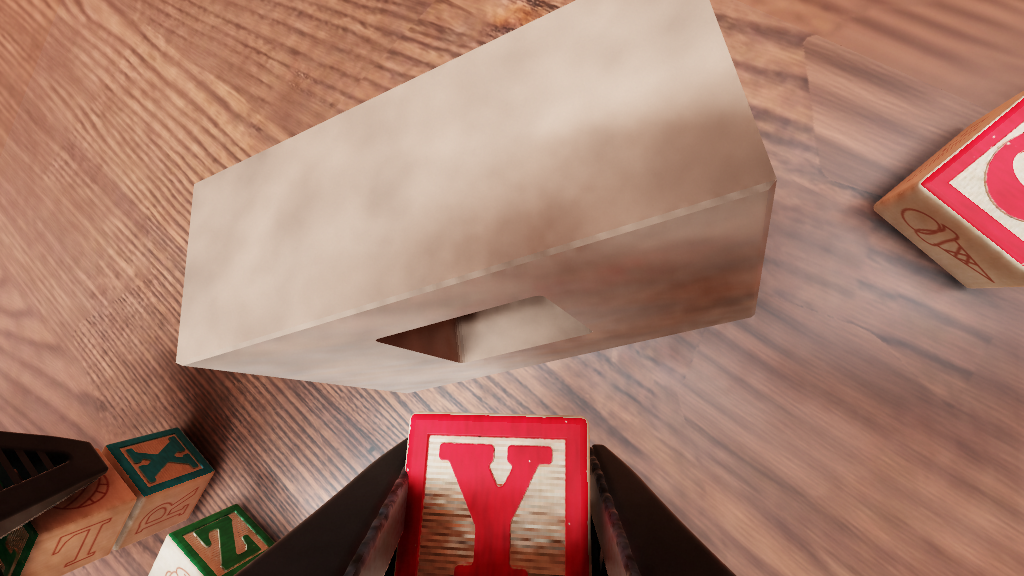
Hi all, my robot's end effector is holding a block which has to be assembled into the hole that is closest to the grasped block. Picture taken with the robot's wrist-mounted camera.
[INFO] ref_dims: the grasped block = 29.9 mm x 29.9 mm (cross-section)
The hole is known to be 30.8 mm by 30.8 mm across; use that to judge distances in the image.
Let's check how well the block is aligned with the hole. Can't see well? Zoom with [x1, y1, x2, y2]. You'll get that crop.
[250, 126, 700, 576]
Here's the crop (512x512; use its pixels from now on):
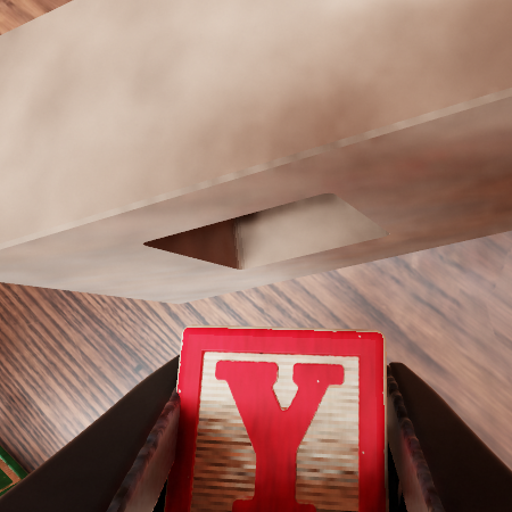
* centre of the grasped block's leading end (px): [294, 334]
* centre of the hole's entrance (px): [276, 239]
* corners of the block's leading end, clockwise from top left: [180, 323], [386, 329], [382, 342], [229, 337]
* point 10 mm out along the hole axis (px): [284, 300]
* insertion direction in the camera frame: [-0.14, -0.93, 0.34]
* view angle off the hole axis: 75 deg
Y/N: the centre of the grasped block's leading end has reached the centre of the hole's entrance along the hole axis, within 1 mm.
no
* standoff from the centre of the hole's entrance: 15 mm
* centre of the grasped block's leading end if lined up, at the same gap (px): [288, 329]
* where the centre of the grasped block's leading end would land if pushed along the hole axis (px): [283, 250]
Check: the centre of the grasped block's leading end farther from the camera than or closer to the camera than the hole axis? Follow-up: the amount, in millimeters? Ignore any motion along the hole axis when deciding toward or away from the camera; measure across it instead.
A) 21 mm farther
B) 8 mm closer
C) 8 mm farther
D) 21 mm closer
C
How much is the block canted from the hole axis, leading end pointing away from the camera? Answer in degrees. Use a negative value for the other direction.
-1
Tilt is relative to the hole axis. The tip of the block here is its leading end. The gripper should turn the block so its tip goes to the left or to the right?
So the tip goes to the left.
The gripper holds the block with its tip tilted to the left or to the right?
The tip is tilted to the right.
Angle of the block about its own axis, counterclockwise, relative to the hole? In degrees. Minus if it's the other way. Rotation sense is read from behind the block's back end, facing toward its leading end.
-17
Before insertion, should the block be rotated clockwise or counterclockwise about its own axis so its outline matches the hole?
counterclockwise
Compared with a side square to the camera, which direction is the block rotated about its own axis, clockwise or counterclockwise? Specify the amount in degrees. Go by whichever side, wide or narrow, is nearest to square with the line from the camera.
8 deg counterclockwise
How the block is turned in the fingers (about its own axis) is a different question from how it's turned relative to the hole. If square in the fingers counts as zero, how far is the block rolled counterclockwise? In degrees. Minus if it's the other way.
6
